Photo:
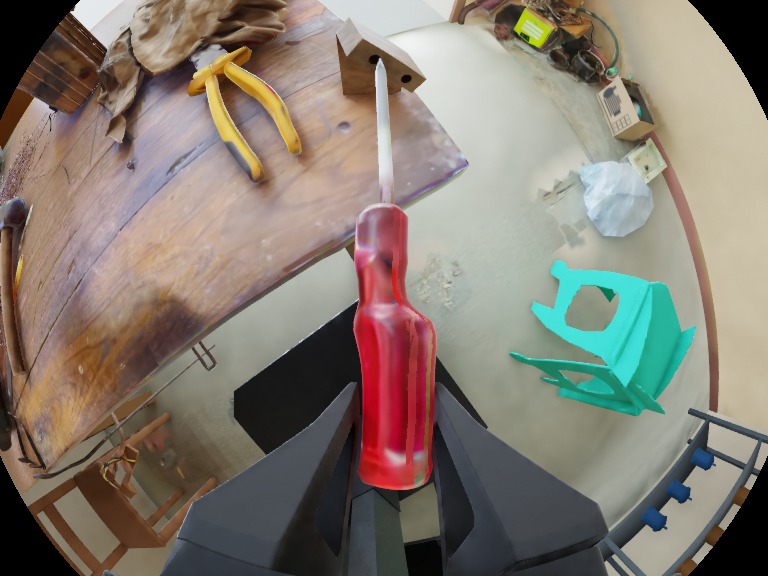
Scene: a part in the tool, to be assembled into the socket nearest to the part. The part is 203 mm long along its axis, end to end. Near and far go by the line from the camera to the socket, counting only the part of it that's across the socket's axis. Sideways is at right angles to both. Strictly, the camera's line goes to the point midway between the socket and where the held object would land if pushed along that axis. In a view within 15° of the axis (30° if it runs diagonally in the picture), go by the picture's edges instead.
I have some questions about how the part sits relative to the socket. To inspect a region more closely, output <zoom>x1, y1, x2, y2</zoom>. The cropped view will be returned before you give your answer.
<zoom>330, 20, 430, 120</zoom>
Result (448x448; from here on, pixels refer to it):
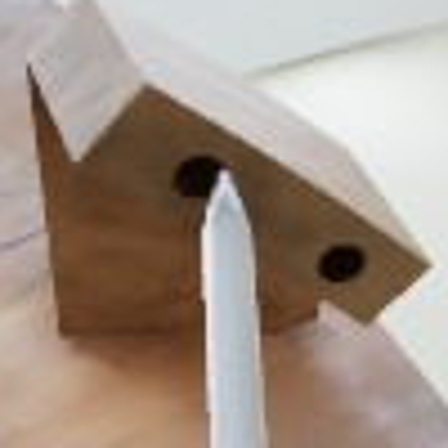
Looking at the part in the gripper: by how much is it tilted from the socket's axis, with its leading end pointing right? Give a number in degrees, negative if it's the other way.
16
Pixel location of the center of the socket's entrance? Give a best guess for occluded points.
x=199, y=177
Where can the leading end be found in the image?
x=224, y=177
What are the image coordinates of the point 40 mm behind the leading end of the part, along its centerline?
x=228, y=388
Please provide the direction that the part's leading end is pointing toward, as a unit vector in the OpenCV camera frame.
[-0.02, -0.99, 0.15]
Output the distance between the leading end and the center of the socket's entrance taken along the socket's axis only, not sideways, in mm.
1.8 mm
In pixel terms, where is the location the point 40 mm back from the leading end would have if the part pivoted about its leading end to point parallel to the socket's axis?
x=323, y=350
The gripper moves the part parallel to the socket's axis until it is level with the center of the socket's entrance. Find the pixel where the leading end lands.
x=220, y=171
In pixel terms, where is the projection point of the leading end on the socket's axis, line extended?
x=203, y=183
